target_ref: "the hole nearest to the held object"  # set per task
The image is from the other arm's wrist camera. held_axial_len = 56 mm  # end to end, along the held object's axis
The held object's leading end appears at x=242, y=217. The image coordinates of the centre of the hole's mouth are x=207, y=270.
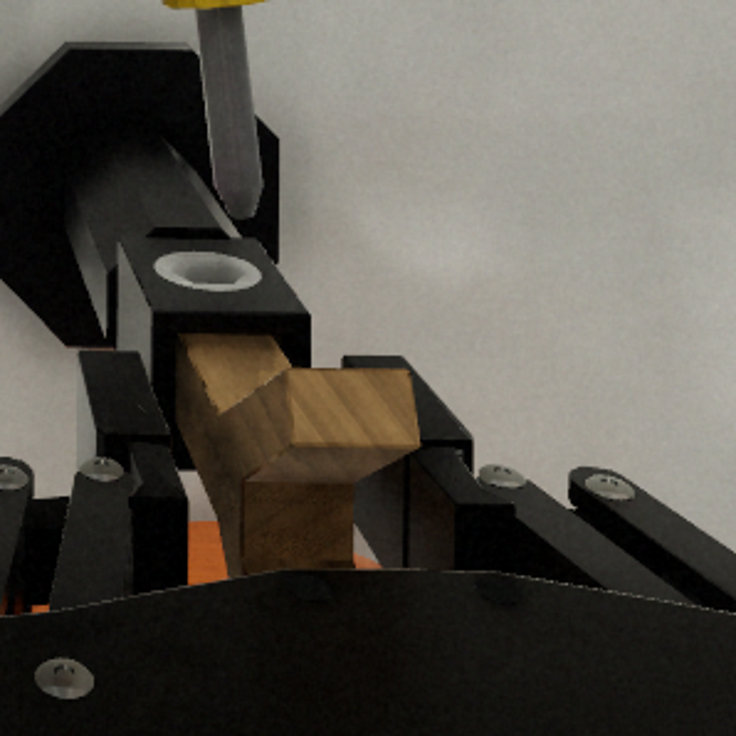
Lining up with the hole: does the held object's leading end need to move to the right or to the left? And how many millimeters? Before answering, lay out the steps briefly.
Leading end at x=242, y=217, hole at x=207, y=270
Gap along the axis ≈ 7.6 mm
Pushed straight in, it lands at x=241, y=274
Its miss has a component of 34.4 px to the right
Scale that way ≈ 7.71 px/mm
Offset = 34.4 / 7.71 = 4.5 mm
Answer: left, 4.5 mm
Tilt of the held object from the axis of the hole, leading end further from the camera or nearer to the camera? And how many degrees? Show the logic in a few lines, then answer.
If it were straight, the held object would be seen about 72° from end-on
It's seen about 77° from end-on
Its tail end leans 77 - 72 = 5° further from the camera, so its leading end points nearer to the camera
Answer: nearer, 5°
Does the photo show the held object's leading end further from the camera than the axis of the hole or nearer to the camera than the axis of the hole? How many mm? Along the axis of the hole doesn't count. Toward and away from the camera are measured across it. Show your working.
Leading end at x=242, y=217, hole at x=207, y=270
Gap along the axis ≈ 7.6 mm
Pushed straight in, it lands at x=241, y=274
Its miss has a component of 0.6 px nearer to the camera
Scale that way ≈ 2.7 px/mm
Offset = 0.6 / 2.7 = 0.2 mm
Answer: nearer, 0.2 mm
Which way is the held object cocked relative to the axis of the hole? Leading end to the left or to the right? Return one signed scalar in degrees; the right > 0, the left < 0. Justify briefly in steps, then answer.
Leading end at x=242, y=217
20 mm back along its center line: x=224, y=64
If it were straight, that would be at x=243, y=67
The difference has a component of 19.3 px to the left
At about 7.66 px/mm, that's 19.3 / 7.66 = 2.5 mm
Its tail end leans asin(2.5 / 20) = 7° that way, so its leading end points to the right
Answer: 7
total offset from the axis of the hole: 4.5 mm
